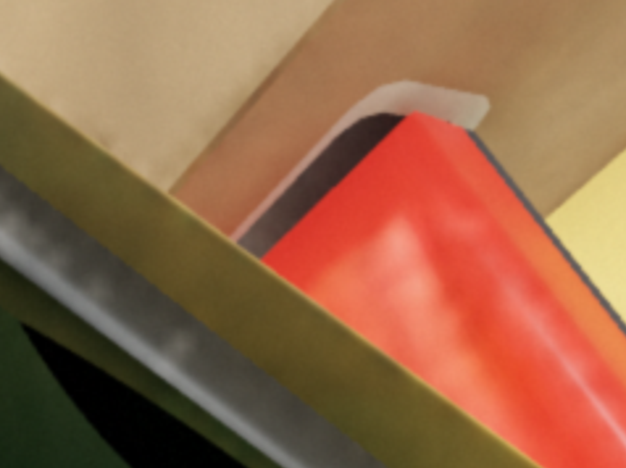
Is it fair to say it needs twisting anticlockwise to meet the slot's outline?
Yes
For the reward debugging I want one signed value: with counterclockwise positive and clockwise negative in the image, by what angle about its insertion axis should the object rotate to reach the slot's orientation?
3.4°
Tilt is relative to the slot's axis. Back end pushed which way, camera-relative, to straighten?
Away from the camera.
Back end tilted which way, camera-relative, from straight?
Toward the camera.
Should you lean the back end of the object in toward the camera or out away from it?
away
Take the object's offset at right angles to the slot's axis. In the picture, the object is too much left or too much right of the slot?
Too much right
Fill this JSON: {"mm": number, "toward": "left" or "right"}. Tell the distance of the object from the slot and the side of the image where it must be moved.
{"mm": 3.2, "toward": "left"}
